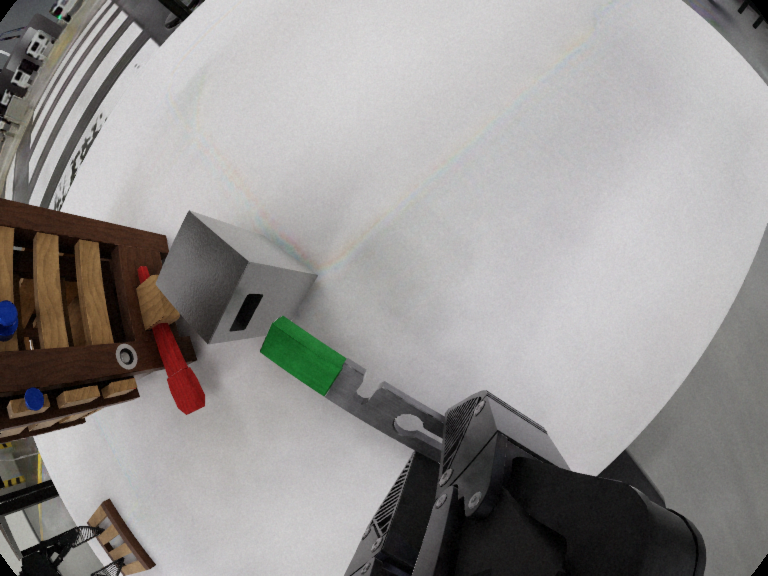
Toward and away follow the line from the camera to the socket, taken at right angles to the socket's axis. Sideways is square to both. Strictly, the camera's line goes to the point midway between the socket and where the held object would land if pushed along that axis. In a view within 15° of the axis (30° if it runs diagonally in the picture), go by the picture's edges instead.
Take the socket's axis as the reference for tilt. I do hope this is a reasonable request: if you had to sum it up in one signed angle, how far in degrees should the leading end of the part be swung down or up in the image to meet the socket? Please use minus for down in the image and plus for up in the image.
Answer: +5°
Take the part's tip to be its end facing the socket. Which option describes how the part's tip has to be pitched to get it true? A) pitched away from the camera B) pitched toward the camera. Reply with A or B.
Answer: A
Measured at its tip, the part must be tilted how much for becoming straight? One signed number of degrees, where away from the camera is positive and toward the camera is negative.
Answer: +9°
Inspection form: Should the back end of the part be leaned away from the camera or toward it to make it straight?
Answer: The back end should be leaned 9° toward the camera.
